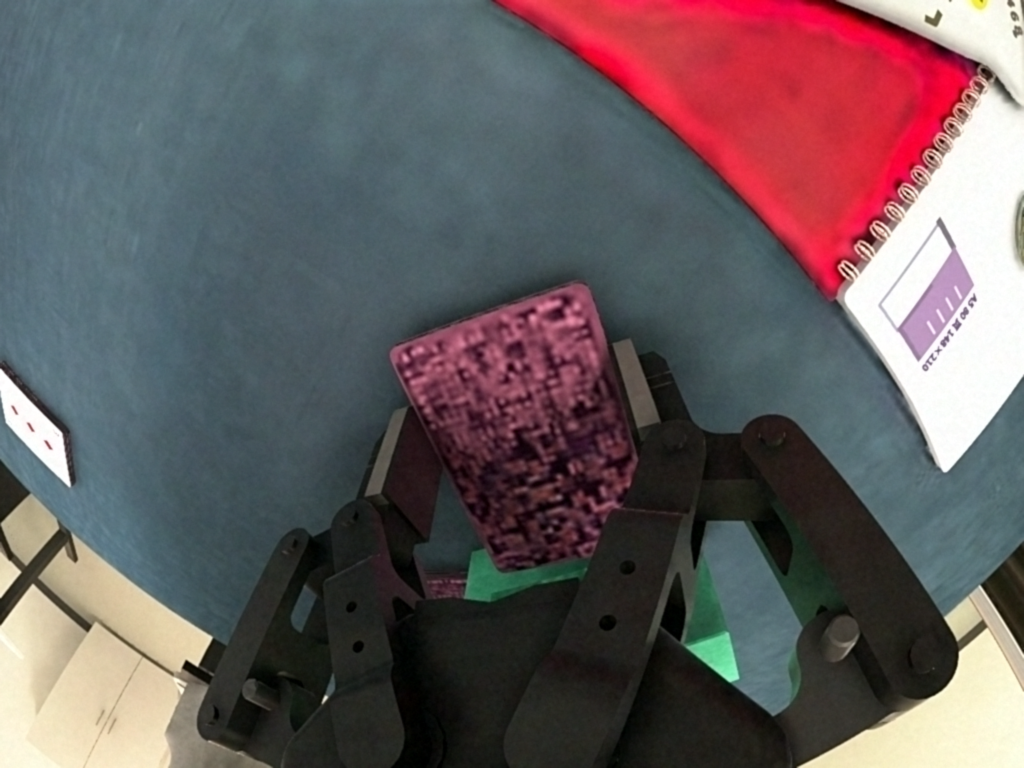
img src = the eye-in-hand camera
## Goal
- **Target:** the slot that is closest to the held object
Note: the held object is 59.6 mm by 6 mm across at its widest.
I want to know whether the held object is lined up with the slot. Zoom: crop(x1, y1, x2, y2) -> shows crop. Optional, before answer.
crop(360, 238, 890, 768)
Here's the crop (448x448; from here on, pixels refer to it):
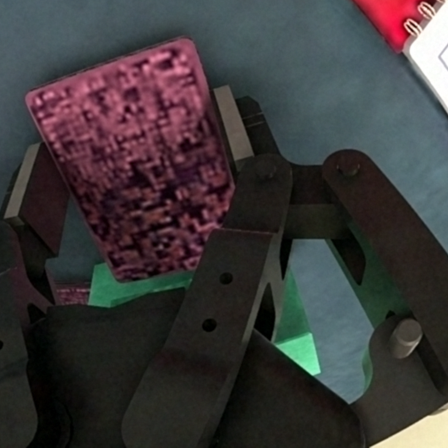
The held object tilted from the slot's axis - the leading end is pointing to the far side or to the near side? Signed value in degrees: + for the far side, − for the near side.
-2.8
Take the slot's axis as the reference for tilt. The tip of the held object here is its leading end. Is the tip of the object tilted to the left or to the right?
The tip is tilted to the left.
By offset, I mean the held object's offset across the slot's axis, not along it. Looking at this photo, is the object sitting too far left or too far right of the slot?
It's sitting too far right.
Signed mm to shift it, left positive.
10.2 mm
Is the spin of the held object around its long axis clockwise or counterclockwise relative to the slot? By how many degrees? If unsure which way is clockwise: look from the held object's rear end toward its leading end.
1.2° clockwise
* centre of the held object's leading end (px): [184, 267]
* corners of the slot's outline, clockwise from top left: [110, 300], [238, 264], [241, 279], [109, 315]
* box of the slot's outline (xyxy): [109, 264, 241, 315]
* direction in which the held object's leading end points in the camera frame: [0.35, 0.88, 0.32]
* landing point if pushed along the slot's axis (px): [194, 283]
